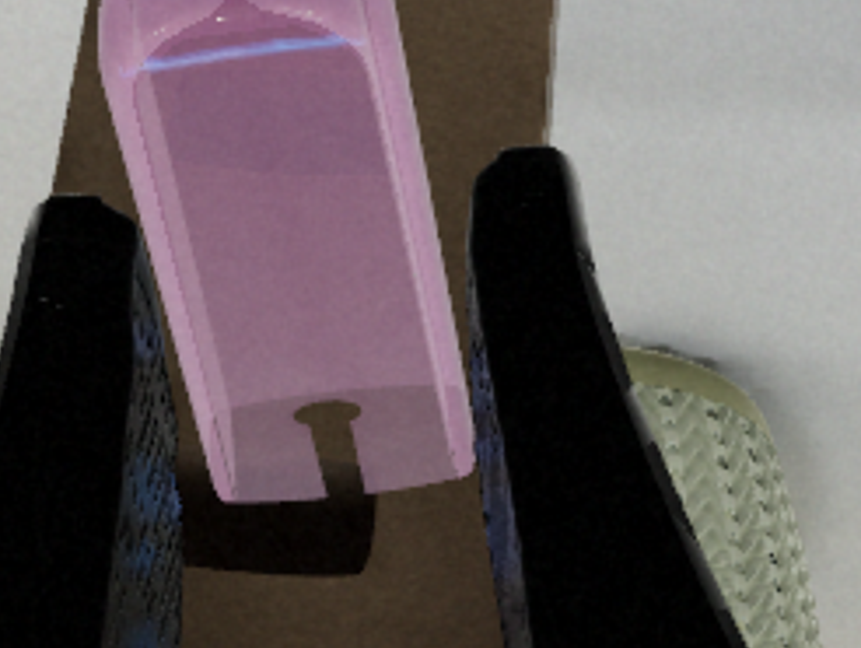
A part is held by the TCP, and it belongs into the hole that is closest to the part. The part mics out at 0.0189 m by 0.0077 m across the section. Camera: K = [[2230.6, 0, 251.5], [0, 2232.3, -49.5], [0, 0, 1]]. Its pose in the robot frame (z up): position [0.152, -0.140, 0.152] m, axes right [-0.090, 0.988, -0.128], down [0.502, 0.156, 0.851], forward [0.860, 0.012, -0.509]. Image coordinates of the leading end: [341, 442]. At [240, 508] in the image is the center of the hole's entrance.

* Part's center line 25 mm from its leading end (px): [313, 316]
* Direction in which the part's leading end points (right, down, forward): [0.10, 0.50, 0.86]
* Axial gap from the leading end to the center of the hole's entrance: 16 mm
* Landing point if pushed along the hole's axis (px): [354, 513]
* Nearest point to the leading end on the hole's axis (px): [217, 437]

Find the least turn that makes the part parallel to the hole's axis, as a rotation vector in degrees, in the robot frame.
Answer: [0, -1, 0]

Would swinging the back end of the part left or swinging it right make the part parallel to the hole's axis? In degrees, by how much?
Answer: 1° right

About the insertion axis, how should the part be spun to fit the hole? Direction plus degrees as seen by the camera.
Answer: CW 12°

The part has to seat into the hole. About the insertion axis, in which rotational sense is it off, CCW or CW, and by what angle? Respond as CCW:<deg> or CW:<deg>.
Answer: CCW:12

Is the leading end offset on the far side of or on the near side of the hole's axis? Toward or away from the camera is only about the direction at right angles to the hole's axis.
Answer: Near side

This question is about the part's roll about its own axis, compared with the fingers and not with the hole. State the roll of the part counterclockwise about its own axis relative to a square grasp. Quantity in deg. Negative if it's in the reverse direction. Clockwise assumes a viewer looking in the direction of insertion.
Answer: 3

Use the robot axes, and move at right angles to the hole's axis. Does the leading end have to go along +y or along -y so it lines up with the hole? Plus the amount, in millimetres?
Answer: 9 mm -y

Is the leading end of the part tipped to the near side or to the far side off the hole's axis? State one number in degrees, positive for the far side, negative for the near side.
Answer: 1

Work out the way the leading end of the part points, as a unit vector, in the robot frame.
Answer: [0.98, 0.19, -0.02]
